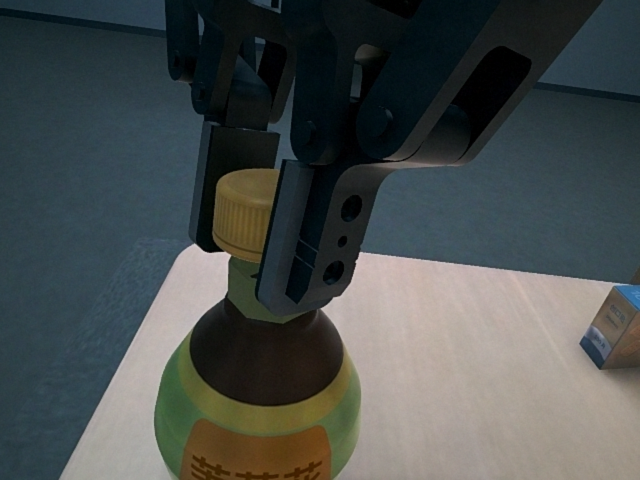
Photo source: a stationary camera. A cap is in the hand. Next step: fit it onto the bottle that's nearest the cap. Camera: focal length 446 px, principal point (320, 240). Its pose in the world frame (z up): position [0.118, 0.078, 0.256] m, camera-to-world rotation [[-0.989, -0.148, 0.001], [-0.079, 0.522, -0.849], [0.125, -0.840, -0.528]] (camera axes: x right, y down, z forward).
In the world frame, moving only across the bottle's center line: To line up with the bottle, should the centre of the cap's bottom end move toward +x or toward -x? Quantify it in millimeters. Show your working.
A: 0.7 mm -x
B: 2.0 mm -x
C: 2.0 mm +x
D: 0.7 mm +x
Move to the right ≈ 1.8 mm, along [-0.99, -0.12, 0.00]
Move further from the camera ≈ -1.8 mm, along [0.12, -0.99, 0.00]
x: 1.8 × -0.99 + -1.8 × 0.12 = -2.0 mm
Final answer: B

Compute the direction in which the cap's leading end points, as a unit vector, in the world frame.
[-0.02, 0.12, -0.99]

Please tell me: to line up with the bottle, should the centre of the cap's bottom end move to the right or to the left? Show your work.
Leading end at (270, 239), bottle at (275, 257)
Gap along the axis ≈ 5.1 mm
Pushed straight on, it lands at (269, 254)
Its miss has a component of 6.4 px to the left
Scale that way ≈ 3.5 px/mm
Offset = 6.4 / 3.5 = 1.8 mm
Final answer: right

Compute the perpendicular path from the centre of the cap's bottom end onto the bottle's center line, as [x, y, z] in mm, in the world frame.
[-2.0, 1.5, 0.0]

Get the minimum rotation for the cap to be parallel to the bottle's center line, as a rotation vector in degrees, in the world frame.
[-7, -1, 0]

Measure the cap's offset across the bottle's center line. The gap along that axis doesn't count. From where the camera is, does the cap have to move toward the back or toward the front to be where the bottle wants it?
front

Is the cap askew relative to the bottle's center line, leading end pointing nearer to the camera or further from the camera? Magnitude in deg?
7° nearer

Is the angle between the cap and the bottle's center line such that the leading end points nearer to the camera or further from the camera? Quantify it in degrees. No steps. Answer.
7° nearer
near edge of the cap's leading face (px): (267, 266)
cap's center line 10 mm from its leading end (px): (272, 206)
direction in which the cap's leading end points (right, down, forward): [-0.12, 0.90, 0.42]
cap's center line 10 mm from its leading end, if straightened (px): (272, 208)
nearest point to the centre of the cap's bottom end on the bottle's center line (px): (276, 243)
